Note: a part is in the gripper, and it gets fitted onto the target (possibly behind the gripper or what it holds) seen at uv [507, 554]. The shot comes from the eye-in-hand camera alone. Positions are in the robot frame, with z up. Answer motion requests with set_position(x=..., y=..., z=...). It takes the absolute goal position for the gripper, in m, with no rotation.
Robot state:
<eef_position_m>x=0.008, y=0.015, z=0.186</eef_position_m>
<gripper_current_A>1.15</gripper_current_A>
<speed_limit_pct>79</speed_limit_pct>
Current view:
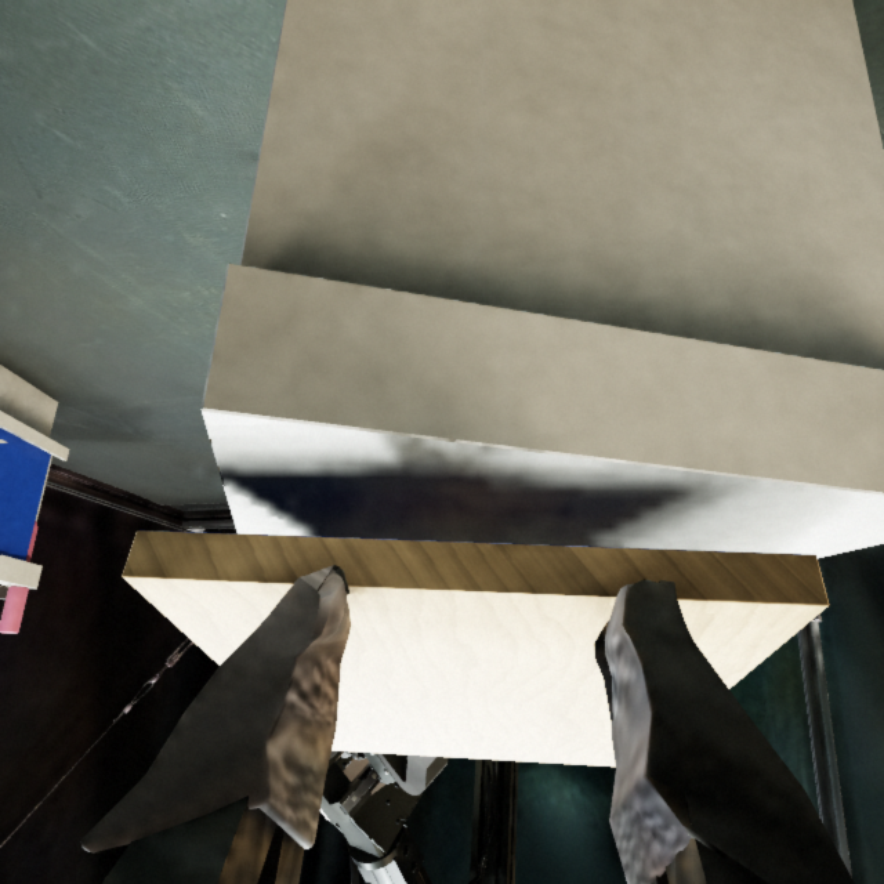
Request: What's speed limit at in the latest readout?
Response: 79%
